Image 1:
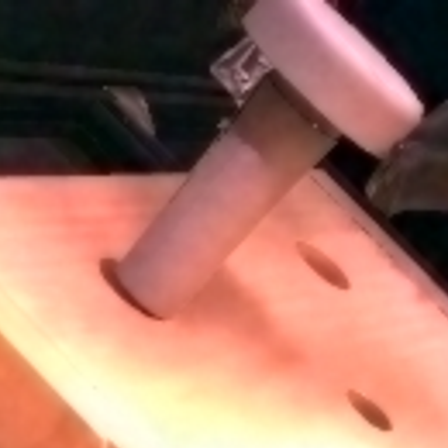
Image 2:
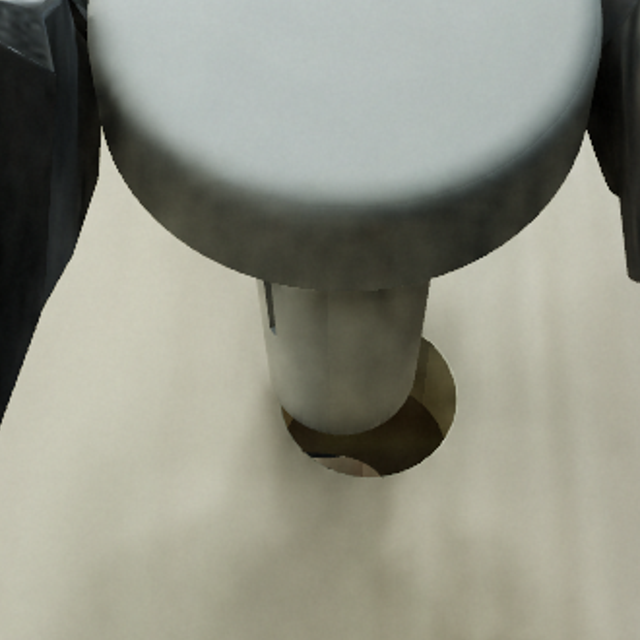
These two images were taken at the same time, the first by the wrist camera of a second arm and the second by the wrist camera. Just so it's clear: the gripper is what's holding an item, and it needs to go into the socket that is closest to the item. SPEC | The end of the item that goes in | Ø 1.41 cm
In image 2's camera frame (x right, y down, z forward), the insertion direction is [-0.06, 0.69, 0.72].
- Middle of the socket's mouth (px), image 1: (135, 289)
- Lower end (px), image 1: (142, 294)
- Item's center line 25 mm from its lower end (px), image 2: (344, 229)
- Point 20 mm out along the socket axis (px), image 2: (377, 272)
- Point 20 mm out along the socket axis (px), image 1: (201, 202)
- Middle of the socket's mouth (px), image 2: (368, 394)
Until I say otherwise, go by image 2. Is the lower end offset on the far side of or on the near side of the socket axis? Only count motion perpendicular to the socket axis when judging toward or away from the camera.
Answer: Far side
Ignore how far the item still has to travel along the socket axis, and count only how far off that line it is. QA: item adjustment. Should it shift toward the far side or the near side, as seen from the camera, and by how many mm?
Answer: Near side, 2.1 mm
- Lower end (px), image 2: (342, 366)
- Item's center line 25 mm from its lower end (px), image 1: (234, 186)
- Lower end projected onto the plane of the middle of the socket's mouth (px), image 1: (139, 299)
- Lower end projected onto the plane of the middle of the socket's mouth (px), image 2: (342, 373)
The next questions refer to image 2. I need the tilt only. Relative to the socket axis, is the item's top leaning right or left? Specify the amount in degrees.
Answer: 1° left
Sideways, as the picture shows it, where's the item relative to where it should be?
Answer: Too far left
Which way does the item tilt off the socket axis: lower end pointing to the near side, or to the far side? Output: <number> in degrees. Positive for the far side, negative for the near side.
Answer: +5
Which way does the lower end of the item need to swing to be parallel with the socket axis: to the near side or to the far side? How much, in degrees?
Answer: 5° to the near side
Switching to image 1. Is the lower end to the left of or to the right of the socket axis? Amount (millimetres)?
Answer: 1.7 mm right
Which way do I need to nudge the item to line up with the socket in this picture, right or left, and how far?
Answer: Left, 1.7 mm
